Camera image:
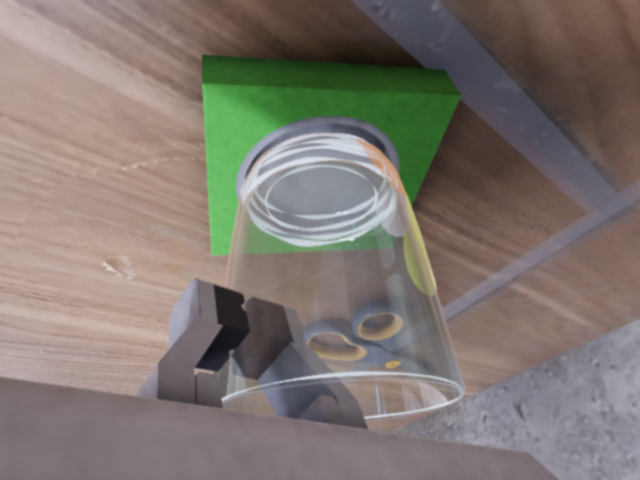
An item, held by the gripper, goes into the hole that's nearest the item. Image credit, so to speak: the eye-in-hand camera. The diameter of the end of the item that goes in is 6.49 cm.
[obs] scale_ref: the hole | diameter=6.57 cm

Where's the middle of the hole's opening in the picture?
(319, 185)

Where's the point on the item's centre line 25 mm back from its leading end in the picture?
(324, 229)

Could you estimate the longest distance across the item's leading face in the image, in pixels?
135 px

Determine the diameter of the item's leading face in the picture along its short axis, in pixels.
84 px

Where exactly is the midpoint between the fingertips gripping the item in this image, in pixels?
(233, 304)

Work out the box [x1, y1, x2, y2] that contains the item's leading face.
[251, 130, 386, 215]

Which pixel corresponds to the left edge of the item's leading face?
(254, 187)

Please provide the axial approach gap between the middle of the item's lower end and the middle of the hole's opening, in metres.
0.0063 m

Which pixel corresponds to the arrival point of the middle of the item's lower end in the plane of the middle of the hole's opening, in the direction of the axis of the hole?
(317, 167)

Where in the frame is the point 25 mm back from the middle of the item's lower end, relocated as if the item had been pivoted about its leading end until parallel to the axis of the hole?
(331, 223)

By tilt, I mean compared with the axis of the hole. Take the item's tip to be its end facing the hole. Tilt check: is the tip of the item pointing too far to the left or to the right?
right

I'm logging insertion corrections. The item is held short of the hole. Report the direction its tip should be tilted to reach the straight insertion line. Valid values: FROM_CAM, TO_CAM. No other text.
FROM_CAM

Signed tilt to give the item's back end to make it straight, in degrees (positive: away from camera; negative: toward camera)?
-8°

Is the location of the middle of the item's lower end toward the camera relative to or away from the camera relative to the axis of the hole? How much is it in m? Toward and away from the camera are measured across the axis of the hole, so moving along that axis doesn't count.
toward, 0.0101 m
